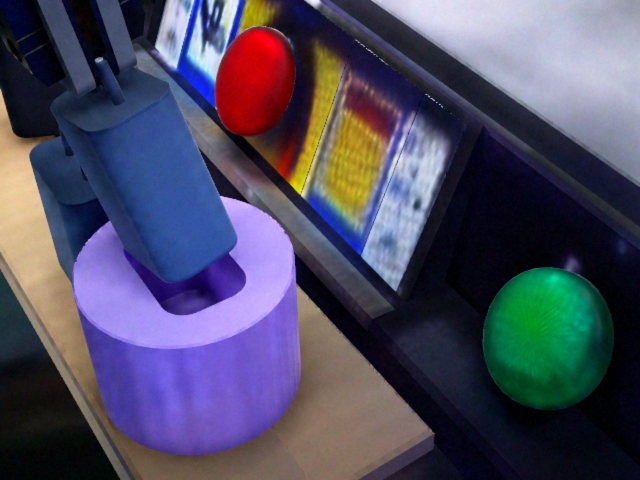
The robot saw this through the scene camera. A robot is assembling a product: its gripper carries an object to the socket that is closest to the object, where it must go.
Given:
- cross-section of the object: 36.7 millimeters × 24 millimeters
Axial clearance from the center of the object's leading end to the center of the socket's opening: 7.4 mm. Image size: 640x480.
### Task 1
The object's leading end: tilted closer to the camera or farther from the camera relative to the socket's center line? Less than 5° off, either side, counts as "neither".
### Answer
Closer
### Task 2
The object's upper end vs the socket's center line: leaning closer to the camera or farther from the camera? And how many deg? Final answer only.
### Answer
Farther, 11°
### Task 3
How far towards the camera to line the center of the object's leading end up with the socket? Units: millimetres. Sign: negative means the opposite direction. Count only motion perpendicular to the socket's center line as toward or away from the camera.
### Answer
-0.3
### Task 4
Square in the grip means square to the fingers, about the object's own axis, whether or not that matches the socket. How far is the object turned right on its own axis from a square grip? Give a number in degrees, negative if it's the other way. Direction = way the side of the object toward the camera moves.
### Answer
0
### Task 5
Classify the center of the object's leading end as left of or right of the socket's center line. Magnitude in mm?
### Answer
Right, 0.2 mm
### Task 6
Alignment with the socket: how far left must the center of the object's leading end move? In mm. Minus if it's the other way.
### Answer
0.2
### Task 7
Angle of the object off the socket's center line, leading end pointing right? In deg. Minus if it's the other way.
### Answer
15
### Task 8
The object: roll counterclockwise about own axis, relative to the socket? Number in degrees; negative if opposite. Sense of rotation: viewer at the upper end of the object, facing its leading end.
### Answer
4
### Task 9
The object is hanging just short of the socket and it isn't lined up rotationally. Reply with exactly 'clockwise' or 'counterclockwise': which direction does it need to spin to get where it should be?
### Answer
clockwise
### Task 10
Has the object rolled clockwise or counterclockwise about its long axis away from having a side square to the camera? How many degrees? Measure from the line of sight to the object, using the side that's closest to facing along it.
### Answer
Counterclockwise, 14°
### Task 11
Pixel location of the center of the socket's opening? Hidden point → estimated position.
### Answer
(183,263)
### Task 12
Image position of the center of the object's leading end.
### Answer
(181,244)
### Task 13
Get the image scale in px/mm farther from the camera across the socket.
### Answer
2.4
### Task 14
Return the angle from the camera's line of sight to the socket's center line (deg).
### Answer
47°
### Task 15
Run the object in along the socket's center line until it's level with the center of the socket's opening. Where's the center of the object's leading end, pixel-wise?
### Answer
(184,264)
